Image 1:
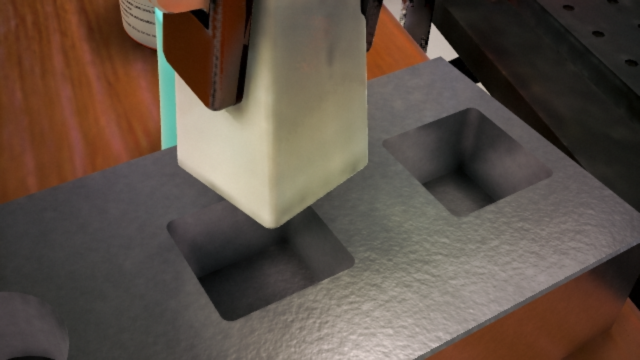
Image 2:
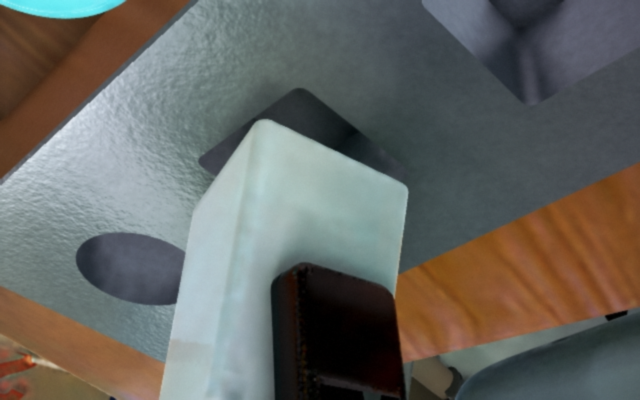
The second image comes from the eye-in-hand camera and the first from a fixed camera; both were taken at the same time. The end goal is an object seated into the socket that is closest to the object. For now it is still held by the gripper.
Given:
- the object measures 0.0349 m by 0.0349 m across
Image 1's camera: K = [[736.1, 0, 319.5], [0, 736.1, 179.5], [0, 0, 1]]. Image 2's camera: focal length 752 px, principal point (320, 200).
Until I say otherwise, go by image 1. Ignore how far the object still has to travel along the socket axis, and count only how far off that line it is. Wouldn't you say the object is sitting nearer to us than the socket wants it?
No
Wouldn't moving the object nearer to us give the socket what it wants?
Yes
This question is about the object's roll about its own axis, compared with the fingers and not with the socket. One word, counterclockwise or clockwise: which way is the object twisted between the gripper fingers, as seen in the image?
counterclockwise
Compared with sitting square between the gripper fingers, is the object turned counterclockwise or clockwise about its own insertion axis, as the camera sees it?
Counterclockwise
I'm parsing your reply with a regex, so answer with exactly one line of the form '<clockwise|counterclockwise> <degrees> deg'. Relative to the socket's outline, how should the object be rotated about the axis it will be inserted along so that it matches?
clockwise 15 deg
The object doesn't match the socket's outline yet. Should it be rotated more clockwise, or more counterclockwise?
It should be rotated more clockwise.
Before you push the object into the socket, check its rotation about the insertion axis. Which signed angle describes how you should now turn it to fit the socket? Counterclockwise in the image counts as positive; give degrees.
-15°
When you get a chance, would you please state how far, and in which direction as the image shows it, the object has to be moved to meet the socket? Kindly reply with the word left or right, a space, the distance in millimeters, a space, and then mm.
left 4 mm
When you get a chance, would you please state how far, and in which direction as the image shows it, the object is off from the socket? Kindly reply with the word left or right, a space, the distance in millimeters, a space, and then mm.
right 4 mm
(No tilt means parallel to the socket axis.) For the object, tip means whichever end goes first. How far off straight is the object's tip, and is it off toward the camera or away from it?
2°, toward the camera
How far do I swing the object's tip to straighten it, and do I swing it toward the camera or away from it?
2°, away from the camera
